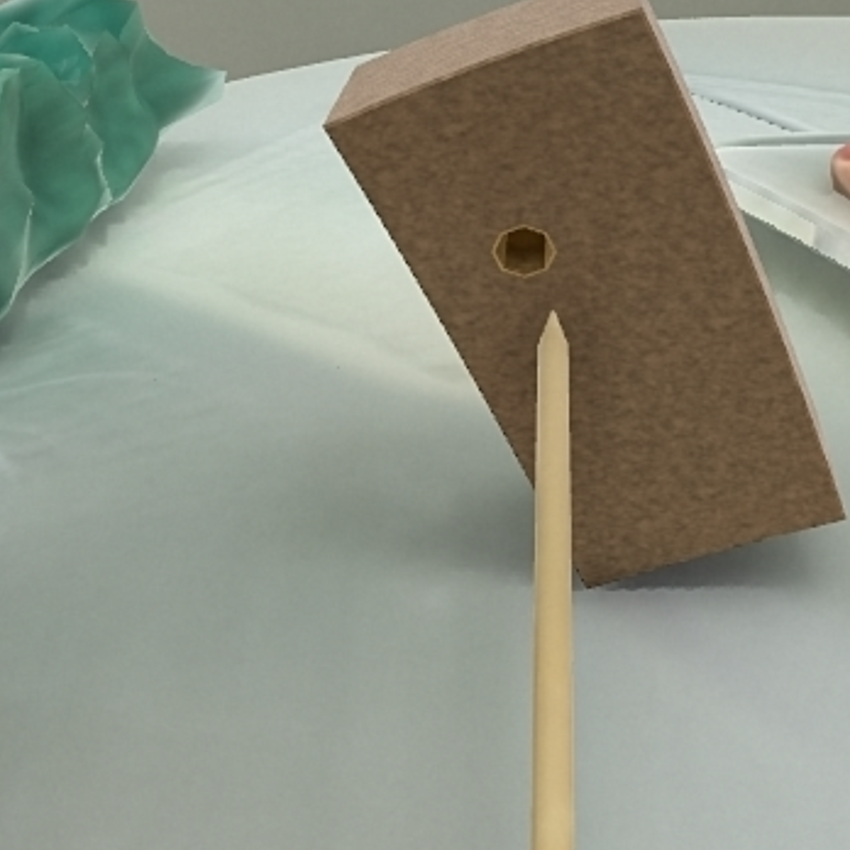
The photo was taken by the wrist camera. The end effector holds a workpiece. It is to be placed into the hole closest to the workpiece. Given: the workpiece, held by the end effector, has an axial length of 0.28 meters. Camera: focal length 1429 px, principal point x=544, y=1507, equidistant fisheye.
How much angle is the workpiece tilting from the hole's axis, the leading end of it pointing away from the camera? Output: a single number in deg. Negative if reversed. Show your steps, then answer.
If it were straight, the workpiece would be seen about 23° from end-on
It's seen about 27° from end-on
Its tail end leans 27 - 23 = 4° further from the camera, so its leading end points nearer to the camera
So: -4
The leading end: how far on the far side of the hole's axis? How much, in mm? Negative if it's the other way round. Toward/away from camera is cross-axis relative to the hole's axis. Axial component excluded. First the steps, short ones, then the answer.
Leading end at x=553, y=312, hole at x=523, y=251
Gap along the axis ≈ 5.7 mm
Pushed straight in, it lands at x=553, y=299
Its miss has a component of 47.0 px further from the camera
Scale that way ≈ 5.36 px/mm
Offset = 47.0 / 5.36 = 8.8 mm
So: +8.8
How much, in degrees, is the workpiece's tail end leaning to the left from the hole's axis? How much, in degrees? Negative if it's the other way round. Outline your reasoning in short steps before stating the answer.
Leading end at x=553, y=312
50 mm back along its center line: x=552, y=472
If it were straight, that would be at x=549, y=450
The difference has a component of 4.4 px to the right
At about 7.79 px/mm, that's 4.4 / 7.79 = 0.6 mm
Its tail end leans asin(0.6 / 50) = 1° that way, so its leading end points to the left
So: -1
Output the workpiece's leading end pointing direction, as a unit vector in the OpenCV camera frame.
[0.00, -0.97, 0.26]
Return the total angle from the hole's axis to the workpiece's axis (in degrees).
4°
